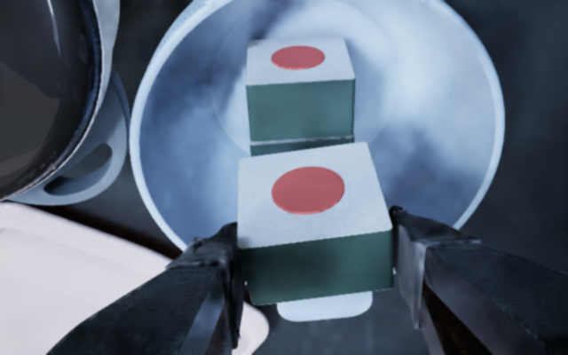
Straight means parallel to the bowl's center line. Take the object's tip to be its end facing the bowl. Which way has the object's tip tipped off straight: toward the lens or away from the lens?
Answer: Toward the lens, by 2.5°.
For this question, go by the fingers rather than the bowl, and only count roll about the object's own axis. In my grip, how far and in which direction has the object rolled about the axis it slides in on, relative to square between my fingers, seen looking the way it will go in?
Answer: 4.5° counterclockwise
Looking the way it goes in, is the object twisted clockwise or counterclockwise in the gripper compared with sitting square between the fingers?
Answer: It's twisted counterclockwise in the gripper.
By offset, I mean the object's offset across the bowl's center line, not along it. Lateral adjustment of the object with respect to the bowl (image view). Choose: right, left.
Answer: Right
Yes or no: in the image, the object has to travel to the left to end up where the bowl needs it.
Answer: No
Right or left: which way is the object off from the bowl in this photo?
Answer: It's off to the left.
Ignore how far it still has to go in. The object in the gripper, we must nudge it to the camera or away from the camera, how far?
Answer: Away from the camera, 7 mm.
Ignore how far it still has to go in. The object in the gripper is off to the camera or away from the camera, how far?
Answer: To the camera, 7 mm.
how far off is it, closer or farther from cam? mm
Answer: closer, 7 mm
